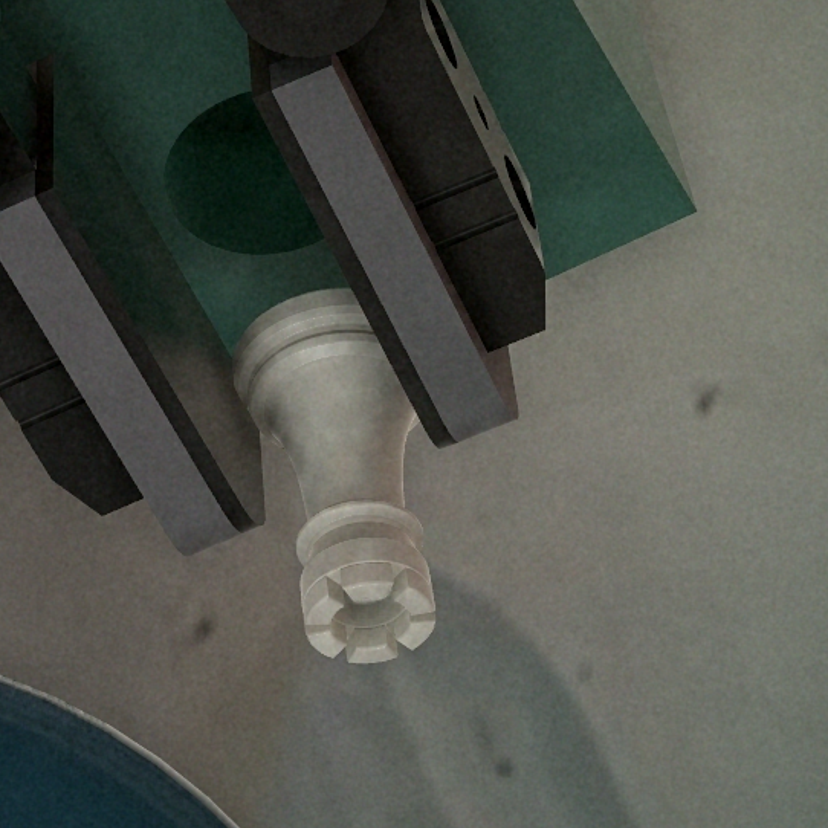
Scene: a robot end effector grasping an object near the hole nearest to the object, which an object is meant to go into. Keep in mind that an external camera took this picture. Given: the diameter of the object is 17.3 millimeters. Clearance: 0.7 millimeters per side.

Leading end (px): [334, 351]
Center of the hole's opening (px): [270, 172]
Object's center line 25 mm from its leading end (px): [365, 586]
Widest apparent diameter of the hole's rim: 215 px
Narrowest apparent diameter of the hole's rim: 164 px
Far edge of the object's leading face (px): [347, 416]
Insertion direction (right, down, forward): [-0.10, -0.65, 0.75]
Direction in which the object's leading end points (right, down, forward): [-0.07, -0.74, 0.67]
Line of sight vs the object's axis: 49 degrees
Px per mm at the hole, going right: 11.5
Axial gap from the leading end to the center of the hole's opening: 22.2 mm
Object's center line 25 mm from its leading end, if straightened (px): [377, 560]
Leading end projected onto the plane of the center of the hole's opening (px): [299, 183]
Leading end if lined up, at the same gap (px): [303, 340]

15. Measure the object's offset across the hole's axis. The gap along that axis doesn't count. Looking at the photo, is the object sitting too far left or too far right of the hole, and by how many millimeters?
Too far right, 2.3 mm

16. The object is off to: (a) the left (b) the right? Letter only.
b

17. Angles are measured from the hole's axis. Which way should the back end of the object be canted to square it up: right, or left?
It should be canted right.

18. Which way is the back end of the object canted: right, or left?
It's canted left.

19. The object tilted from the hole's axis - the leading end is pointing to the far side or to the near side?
Near side

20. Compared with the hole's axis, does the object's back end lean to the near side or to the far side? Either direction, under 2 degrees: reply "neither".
Far side

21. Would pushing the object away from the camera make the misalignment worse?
Yes

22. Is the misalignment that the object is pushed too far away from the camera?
Yes
